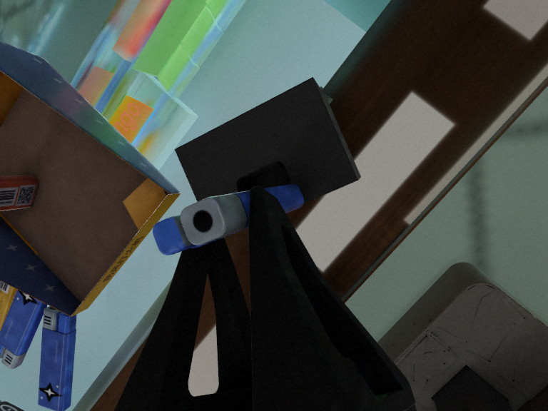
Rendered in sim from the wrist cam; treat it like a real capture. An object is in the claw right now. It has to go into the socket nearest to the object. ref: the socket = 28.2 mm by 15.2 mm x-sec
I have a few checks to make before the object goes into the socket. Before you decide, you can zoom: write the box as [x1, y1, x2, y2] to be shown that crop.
[150, 100, 370, 320]
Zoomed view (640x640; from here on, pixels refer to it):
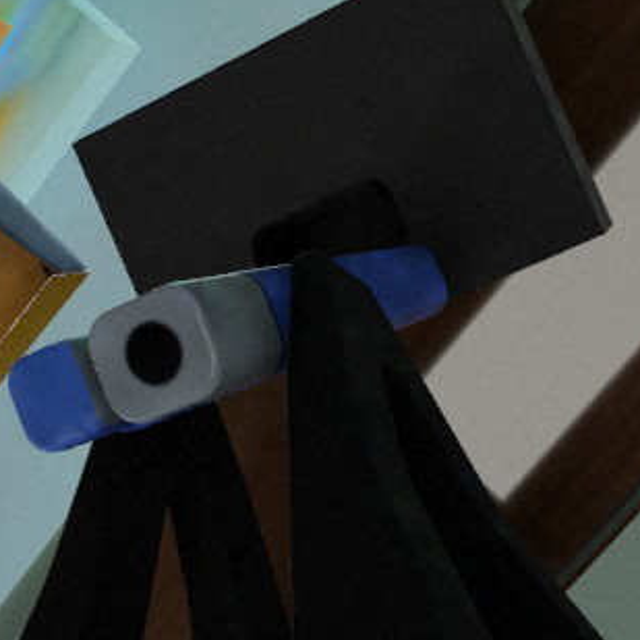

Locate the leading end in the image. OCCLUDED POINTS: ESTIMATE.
[374, 299]

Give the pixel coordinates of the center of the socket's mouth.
[328, 241]

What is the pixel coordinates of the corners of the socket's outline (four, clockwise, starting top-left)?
[243, 234], [381, 169], [415, 249], [276, 311]

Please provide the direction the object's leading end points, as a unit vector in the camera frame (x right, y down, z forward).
[0.33, -0.10, 0.94]

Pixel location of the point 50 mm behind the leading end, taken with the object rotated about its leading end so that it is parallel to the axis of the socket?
[280, 338]

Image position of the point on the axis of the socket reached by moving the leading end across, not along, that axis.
[309, 244]

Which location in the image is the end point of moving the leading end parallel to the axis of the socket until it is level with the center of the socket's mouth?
[389, 293]

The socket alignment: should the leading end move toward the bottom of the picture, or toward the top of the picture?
up

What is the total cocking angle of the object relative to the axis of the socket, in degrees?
5°
